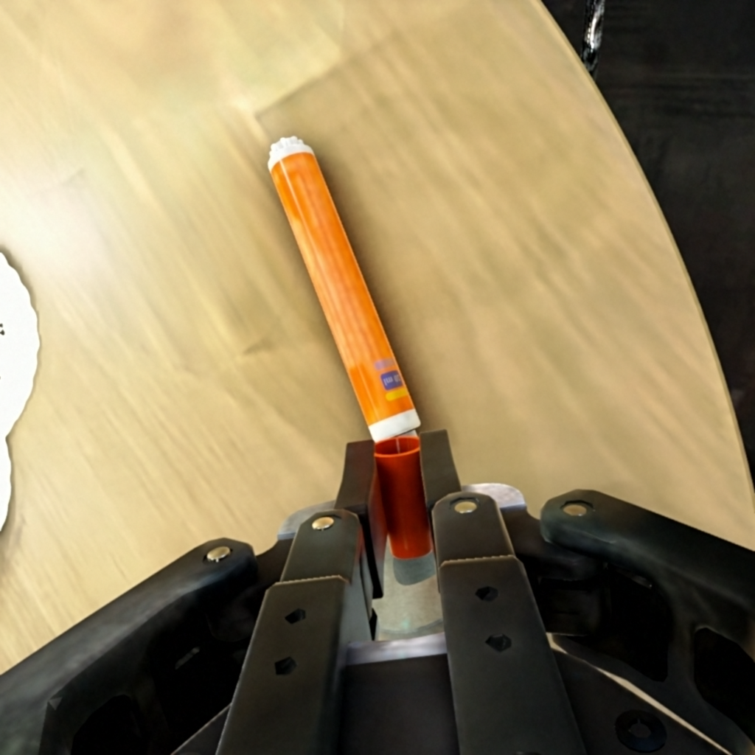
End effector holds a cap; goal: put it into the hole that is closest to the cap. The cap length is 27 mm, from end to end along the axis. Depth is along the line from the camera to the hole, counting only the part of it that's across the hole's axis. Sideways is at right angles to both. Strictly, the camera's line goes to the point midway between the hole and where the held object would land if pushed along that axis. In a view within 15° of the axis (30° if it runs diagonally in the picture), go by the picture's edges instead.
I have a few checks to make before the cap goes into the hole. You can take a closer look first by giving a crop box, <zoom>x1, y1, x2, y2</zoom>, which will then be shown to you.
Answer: <zoom>310, 460, 520, 670</zoom>
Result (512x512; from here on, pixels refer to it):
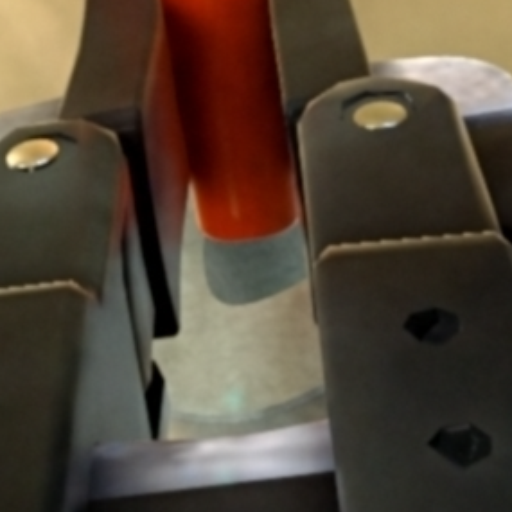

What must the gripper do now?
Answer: Tilt the cap's rear end 25° left and 11° closer to the camera, pivoting on its leading end. Move the cap 2 mm farther from the camera. Then guide it straight in.
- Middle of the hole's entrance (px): [267, 238]
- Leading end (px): [249, 217]
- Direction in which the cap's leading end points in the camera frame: [0.15, 0.97, 0.20]
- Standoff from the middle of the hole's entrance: 5 mm
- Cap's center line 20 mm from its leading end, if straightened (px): [155, 86]
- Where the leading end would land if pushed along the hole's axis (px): [272, 249]
